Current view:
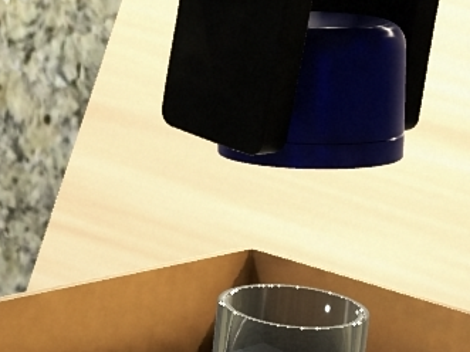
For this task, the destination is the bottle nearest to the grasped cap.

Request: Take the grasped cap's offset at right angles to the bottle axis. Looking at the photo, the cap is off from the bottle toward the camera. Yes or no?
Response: No

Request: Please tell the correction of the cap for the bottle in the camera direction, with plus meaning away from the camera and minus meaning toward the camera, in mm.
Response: -4 mm

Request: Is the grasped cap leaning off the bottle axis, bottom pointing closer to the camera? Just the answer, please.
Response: yes

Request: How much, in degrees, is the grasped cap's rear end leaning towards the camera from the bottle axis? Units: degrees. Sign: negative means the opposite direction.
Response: -5

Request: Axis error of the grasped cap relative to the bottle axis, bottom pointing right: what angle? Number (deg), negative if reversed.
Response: 5

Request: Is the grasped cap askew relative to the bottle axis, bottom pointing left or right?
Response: right

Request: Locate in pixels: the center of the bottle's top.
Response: (293, 306)

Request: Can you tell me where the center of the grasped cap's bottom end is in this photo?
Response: (310, 155)

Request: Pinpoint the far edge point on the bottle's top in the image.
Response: (296, 285)

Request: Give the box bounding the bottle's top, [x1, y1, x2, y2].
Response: [217, 284, 369, 330]

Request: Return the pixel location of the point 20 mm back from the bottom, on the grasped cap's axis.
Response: (314, 33)

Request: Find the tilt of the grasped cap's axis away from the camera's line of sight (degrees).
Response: 81°

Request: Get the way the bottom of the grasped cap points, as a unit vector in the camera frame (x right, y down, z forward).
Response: [-0.02, 0.97, 0.23]

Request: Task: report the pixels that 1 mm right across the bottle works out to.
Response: 6.0

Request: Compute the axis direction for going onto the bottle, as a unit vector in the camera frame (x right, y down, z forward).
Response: [-0.10, 0.94, 0.31]

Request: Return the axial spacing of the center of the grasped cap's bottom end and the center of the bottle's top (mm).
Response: 25 mm

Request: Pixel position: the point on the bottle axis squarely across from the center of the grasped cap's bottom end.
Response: (310, 161)

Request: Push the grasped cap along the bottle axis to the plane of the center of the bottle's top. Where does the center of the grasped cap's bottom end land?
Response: (294, 299)

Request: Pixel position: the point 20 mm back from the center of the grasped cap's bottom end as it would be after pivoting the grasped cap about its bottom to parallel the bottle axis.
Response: (323, 35)
